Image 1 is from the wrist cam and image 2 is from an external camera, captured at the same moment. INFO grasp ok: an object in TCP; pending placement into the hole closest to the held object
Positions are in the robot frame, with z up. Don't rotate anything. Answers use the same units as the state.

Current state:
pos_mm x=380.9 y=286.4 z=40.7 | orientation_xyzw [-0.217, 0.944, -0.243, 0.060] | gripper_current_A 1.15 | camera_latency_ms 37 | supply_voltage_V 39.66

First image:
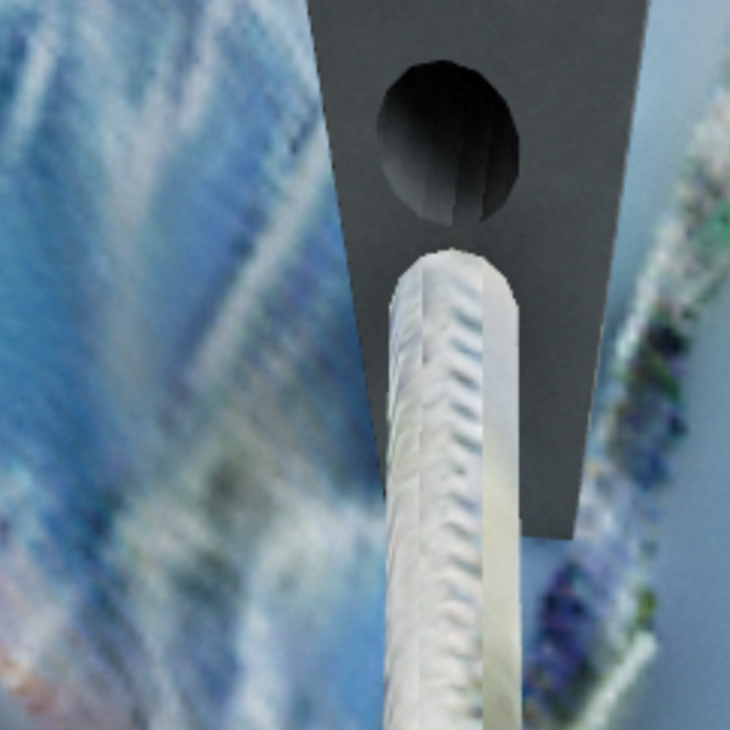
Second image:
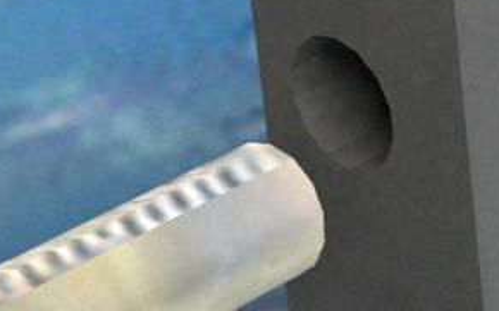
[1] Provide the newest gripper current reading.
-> 1.15 A
